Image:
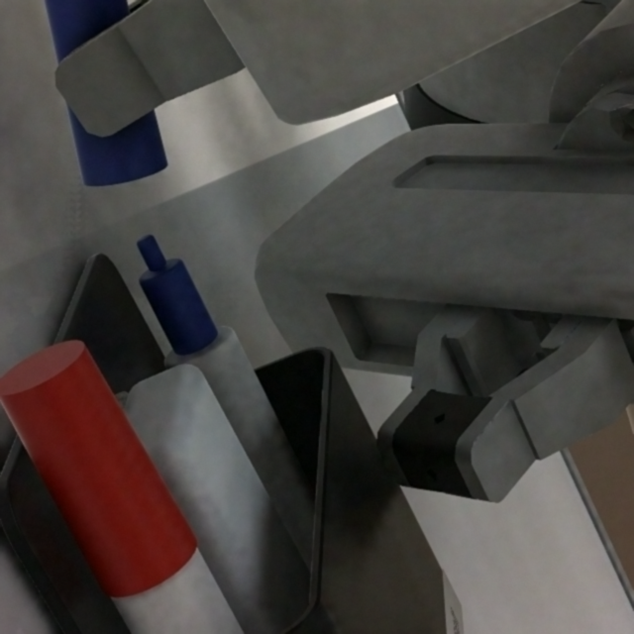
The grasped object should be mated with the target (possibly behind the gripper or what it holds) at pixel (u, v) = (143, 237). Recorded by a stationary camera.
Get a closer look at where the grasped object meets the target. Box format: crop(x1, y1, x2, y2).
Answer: crop(60, 100, 230, 270)
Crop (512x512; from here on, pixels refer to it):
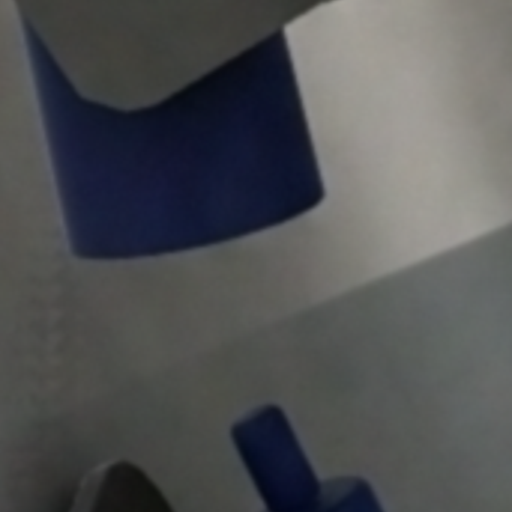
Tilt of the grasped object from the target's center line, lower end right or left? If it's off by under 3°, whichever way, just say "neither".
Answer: Left
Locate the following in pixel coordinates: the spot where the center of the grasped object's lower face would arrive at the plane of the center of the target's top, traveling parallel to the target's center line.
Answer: (293, 403)
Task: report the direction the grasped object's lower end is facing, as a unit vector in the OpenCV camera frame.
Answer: [0.19, 0.94, 0.29]
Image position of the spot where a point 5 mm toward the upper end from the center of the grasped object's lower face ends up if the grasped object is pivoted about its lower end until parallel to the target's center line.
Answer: (164, 160)
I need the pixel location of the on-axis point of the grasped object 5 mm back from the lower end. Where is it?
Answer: (181, 154)
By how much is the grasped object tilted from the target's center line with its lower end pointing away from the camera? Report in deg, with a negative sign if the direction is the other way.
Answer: -0.8
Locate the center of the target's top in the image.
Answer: (251, 413)
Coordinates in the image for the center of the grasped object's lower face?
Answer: (196, 220)
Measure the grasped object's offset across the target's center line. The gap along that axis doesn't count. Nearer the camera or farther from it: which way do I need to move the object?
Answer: Farther from it.
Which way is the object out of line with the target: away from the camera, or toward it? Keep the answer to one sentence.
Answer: It is out of line toward the camera.
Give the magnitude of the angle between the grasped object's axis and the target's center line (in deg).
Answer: 14.5°
